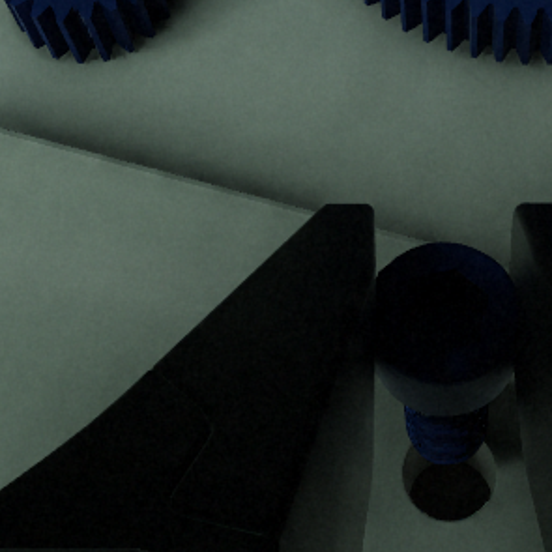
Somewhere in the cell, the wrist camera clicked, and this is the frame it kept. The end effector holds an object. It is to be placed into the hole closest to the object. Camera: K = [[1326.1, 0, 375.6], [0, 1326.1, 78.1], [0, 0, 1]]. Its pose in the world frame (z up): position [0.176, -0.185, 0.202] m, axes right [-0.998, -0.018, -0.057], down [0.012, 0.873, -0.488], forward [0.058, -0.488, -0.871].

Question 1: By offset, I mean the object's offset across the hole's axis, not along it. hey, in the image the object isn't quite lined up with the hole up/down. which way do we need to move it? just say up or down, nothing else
down

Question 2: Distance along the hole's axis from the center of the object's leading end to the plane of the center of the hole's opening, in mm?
Can't tell exactly from nearly end-on: about 0 to 6 mm. A side view would help.

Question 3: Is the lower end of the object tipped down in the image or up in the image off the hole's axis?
down

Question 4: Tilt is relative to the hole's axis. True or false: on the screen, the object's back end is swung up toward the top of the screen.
True
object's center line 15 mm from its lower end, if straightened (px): (444, 379)
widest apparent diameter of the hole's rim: 93 px
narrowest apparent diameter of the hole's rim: 90 px
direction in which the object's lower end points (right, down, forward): [0.05, 0.55, 0.84]
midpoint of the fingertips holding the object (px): (429, 262)
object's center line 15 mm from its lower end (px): (445, 368)
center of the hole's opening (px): (449, 472)
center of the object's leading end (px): (446, 424)

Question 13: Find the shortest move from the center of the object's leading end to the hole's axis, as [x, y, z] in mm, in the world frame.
[-0.2, 3.7, 0.0]
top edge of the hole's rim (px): (448, 426)
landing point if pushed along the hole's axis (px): (446, 434)
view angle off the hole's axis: 12.7°

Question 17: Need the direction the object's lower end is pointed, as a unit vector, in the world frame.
[0.00, 0.07, -1.00]
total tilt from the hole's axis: 3.9°
